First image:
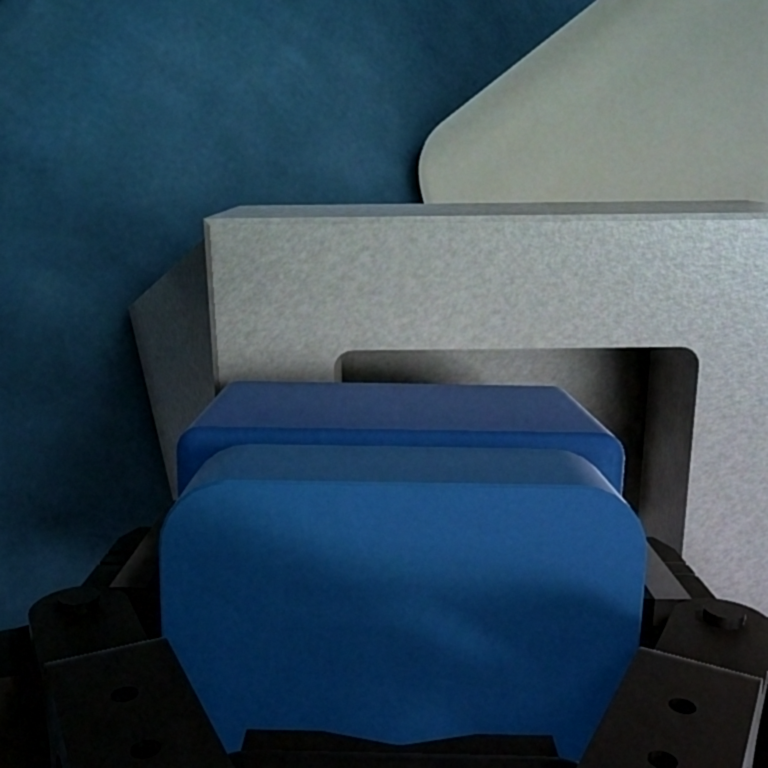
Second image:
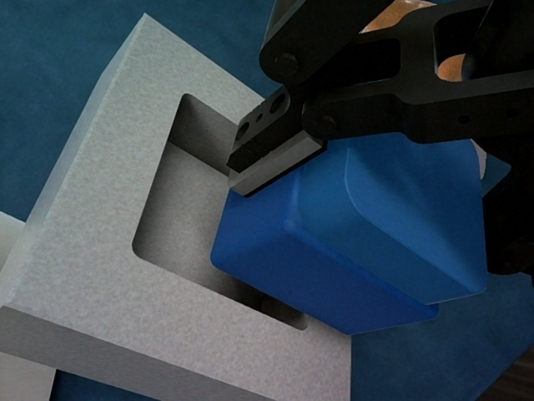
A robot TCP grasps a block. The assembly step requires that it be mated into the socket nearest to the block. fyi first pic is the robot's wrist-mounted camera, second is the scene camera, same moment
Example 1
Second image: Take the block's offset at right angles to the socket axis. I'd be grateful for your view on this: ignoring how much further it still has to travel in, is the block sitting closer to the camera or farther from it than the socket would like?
farther
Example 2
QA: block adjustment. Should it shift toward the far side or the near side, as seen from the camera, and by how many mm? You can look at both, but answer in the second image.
Near side, 18.5 mm
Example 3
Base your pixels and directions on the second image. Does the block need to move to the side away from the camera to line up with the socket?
No
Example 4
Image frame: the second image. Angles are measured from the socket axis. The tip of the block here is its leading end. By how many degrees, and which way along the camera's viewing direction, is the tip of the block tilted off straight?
3° away from the camera
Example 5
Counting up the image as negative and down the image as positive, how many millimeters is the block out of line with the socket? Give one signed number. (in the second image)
+14.9 mm
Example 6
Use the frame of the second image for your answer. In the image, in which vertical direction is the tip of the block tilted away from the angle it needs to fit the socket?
Up
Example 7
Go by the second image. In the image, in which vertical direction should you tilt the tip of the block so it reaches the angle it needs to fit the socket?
Down
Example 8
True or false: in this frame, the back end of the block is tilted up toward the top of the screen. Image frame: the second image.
False
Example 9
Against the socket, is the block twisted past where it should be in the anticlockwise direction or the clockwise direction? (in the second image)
clockwise
